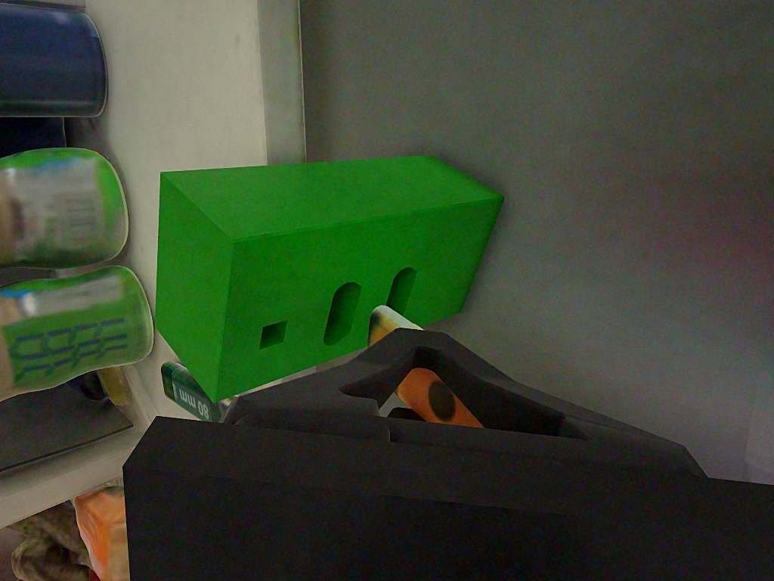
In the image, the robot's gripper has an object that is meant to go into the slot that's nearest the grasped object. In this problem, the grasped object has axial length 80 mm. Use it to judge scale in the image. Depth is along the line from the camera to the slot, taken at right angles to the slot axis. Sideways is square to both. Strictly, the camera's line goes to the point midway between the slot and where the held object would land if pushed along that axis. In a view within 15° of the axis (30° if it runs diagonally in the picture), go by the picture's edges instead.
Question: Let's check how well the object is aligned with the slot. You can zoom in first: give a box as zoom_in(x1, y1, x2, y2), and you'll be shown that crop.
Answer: zoom_in(270, 210, 510, 450)
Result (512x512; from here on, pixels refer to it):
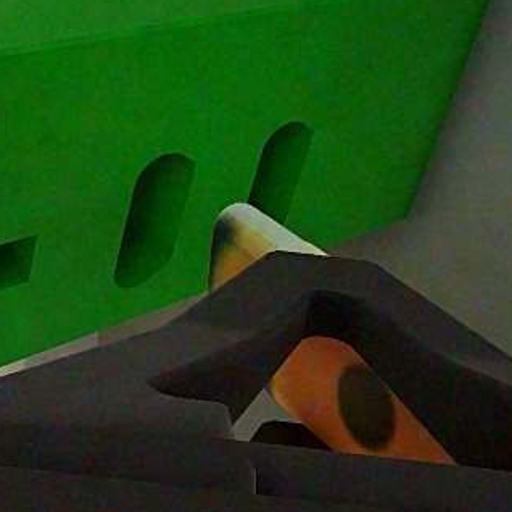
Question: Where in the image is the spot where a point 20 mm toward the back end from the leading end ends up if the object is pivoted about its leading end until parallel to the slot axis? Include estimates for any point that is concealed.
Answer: (327, 354)
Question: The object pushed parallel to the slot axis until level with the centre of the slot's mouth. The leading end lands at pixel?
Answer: (166, 212)
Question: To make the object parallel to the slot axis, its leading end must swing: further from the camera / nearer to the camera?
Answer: Nearer
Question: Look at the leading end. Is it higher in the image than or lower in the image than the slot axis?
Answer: Higher
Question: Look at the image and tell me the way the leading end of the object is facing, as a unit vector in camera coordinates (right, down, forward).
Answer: [-0.56, -0.36, 0.75]
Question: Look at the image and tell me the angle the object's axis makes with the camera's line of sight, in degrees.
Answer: 44
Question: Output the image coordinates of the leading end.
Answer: (231, 270)
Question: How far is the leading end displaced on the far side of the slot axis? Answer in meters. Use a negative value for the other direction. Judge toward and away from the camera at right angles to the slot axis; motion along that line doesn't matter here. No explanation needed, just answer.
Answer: +0.0009
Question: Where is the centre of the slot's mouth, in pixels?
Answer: (154, 221)
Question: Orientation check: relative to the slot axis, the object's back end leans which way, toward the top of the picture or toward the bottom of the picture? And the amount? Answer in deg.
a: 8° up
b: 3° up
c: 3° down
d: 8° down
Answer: b
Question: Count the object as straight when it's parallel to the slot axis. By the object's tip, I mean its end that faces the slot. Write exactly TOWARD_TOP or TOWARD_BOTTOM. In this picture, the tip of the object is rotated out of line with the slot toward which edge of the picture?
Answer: TOWARD_BOTTOM
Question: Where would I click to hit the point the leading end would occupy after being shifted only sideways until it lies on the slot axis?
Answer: (219, 279)
